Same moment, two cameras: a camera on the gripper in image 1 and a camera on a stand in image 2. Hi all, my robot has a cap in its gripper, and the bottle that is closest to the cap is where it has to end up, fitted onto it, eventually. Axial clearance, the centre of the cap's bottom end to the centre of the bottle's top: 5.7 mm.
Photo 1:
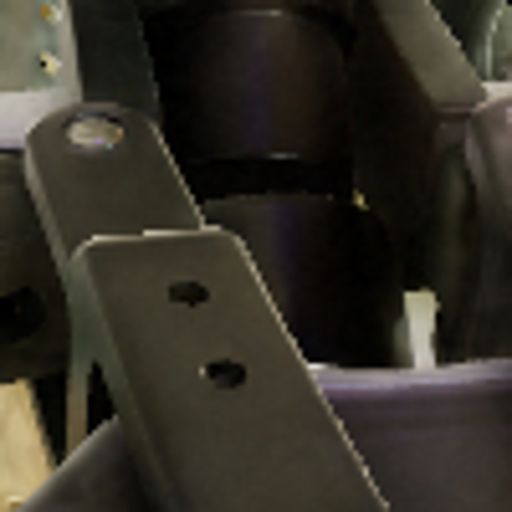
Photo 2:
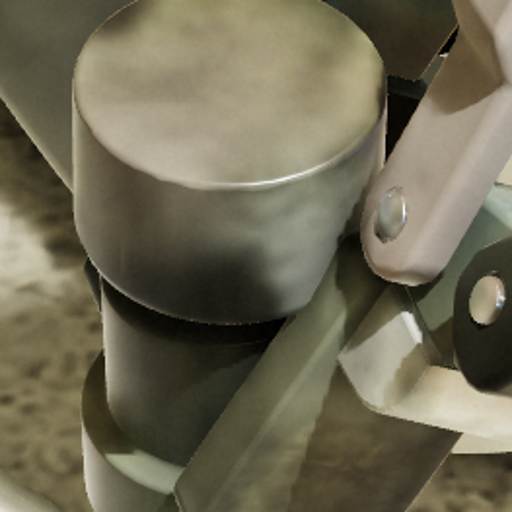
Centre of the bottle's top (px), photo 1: (246, 208)
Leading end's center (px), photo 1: (255, 255)
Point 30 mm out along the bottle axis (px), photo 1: (259, 474)
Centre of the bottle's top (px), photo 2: (223, 262)
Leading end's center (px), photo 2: (227, 223)
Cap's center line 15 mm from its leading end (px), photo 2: (229, 110)
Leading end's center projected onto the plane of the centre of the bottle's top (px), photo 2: (228, 266)
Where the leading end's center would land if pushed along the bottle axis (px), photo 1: (252, 207)

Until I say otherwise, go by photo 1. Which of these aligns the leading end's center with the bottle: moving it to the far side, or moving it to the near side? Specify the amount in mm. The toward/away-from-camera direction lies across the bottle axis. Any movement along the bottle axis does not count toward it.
0 mm

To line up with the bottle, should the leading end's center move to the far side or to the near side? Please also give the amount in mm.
0 mm

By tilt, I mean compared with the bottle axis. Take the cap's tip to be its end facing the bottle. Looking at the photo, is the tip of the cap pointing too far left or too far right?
It's pointing too far left.

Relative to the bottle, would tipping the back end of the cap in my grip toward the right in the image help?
No

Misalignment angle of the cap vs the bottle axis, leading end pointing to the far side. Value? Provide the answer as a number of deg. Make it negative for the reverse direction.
1.3

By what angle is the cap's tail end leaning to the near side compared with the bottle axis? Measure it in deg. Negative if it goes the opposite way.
1.3
